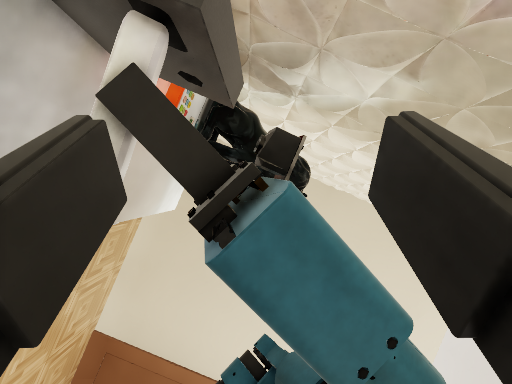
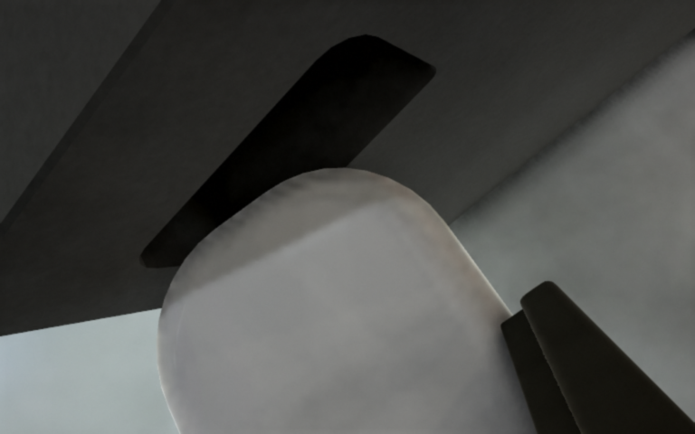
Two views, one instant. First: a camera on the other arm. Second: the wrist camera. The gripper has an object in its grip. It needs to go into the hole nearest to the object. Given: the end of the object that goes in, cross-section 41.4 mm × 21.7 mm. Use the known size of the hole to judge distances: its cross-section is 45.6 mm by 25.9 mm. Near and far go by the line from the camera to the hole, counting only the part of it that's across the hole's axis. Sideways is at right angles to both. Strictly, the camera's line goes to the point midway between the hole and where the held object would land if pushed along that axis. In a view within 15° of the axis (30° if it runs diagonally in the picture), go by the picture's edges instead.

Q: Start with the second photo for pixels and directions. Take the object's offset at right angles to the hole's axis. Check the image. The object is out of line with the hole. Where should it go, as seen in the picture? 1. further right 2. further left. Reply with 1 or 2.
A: 1
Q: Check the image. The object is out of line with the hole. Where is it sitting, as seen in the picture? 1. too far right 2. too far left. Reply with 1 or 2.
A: 2
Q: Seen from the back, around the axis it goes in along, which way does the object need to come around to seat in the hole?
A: Counterclockwise
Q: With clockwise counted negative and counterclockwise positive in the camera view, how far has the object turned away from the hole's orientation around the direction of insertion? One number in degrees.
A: -20°
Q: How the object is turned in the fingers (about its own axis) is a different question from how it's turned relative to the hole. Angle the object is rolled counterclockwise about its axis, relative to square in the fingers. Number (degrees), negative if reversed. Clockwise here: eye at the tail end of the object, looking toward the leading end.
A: -8
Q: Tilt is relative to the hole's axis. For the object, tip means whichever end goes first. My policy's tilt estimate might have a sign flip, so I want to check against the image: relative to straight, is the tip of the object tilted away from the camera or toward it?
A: The tip is tilted away from the camera.
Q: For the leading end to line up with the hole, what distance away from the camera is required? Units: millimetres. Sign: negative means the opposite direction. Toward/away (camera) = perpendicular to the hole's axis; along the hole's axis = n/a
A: -4.6
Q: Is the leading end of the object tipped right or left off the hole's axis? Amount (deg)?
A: 0°
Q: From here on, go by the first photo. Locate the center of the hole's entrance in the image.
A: (159, 27)
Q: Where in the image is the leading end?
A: (151, 23)
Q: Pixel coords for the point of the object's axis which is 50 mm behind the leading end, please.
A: (121, 110)
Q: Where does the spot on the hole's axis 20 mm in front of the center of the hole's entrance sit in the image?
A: (145, 59)
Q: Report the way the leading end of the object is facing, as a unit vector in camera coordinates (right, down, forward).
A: [0.33, -0.94, -0.03]
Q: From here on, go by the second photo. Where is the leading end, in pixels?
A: (263, 223)
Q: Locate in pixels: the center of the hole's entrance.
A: (287, 170)
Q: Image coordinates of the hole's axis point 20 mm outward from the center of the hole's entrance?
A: (363, 290)
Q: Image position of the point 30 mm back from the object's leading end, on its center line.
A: (373, 410)
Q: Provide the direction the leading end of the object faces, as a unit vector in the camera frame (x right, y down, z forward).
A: [-0.51, -0.78, 0.37]
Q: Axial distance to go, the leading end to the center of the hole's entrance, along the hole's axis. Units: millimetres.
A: 3.0 mm
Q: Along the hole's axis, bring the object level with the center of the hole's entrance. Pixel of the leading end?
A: (253, 206)
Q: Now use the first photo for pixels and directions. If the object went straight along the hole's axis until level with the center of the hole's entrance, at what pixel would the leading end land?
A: (153, 18)
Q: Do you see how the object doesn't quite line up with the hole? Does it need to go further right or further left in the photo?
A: It needs to go further right.
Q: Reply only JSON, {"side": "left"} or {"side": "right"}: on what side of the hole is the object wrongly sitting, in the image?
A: {"side": "left"}
